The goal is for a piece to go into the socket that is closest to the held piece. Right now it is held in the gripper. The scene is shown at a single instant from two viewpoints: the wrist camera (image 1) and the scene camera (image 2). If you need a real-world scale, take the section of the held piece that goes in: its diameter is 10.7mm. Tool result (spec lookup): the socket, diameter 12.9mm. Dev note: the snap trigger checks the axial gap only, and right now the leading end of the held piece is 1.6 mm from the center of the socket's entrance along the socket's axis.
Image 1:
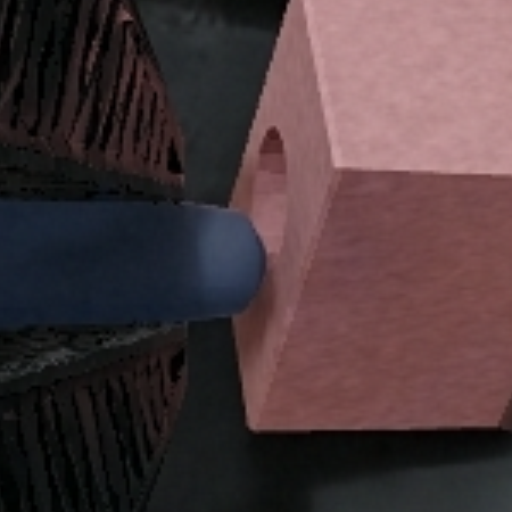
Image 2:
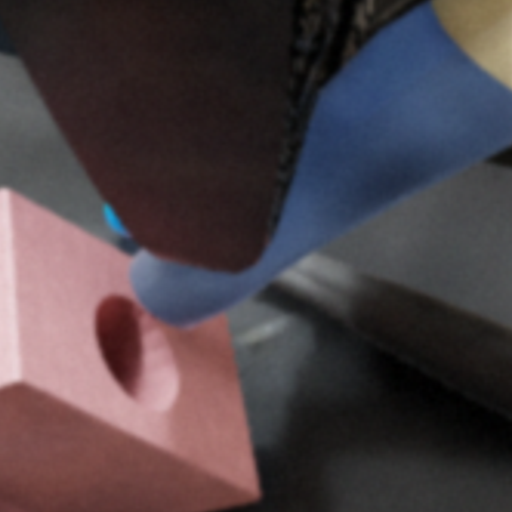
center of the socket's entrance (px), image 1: (269, 198)
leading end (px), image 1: (257, 262)
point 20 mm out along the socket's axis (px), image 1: (29, 190)
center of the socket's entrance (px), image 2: (136, 351)
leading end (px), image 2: (151, 301)
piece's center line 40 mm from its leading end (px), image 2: (455, 78)
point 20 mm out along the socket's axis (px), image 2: (306, 291)
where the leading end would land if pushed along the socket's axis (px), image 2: (139, 305)
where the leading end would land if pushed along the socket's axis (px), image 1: (275, 263)
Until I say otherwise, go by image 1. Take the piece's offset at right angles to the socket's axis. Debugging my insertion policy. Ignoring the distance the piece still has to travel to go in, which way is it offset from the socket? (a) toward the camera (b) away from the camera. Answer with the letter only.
a
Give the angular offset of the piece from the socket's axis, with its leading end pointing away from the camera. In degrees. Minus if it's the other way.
+12
